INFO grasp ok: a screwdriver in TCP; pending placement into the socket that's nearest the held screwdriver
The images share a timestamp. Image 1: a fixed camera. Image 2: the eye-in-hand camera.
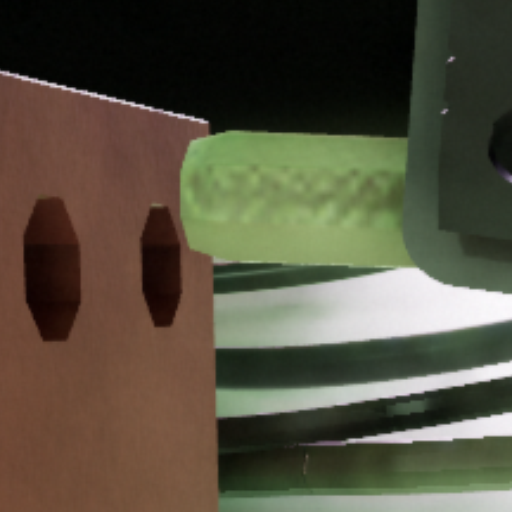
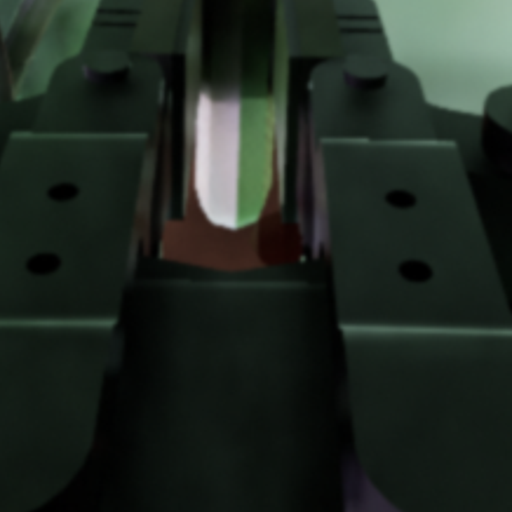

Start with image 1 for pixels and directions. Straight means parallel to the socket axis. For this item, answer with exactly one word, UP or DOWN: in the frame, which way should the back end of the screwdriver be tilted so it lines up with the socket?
UP
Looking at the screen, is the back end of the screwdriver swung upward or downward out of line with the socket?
downward
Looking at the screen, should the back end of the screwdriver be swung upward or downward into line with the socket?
upward
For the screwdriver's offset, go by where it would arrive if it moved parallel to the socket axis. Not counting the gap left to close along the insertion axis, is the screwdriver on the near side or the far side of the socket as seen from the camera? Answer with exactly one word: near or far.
far
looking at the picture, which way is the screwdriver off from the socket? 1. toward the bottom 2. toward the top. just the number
2
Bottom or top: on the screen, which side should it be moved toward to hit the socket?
bottom
